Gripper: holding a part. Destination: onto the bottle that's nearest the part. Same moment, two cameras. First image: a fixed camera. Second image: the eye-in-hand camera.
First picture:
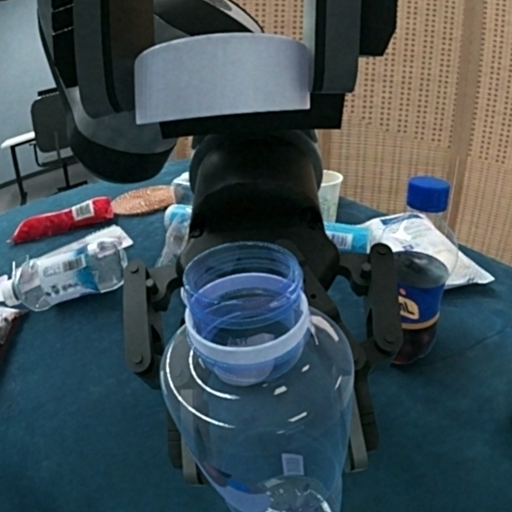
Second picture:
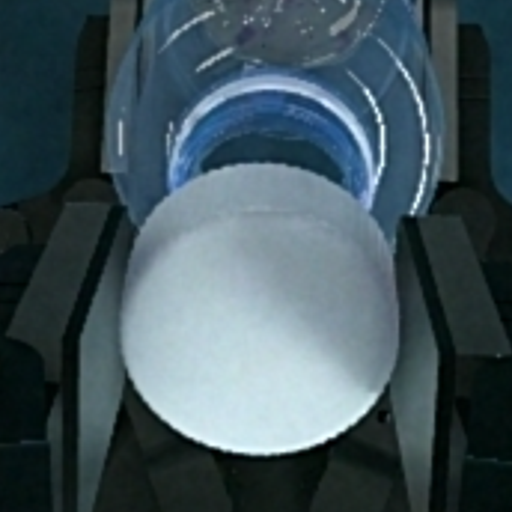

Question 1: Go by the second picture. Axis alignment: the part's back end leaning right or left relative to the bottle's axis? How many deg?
1 degree right
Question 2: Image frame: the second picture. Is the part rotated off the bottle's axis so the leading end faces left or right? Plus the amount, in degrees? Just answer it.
1 degree left
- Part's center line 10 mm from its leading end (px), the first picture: [221, 59]
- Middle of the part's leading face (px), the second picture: [261, 284]
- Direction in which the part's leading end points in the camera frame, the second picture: [0.02, -0.31, 0.95]
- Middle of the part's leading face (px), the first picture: [223, 113]
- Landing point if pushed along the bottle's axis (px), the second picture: [271, 177]
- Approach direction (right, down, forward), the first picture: [-0.04, 0.87, 0.49]
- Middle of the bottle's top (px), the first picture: [240, 268]
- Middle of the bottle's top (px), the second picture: [268, 210]
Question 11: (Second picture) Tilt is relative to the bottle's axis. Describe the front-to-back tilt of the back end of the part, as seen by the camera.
Leaning away from the camera
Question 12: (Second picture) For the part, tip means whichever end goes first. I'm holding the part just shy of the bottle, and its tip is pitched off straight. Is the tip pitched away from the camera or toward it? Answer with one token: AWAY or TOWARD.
TOWARD
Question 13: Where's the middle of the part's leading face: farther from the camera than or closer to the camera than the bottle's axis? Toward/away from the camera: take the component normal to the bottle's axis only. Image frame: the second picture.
Closer
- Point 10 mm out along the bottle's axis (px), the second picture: [265, 237]
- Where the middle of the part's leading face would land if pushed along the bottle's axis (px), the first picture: [238, 279]
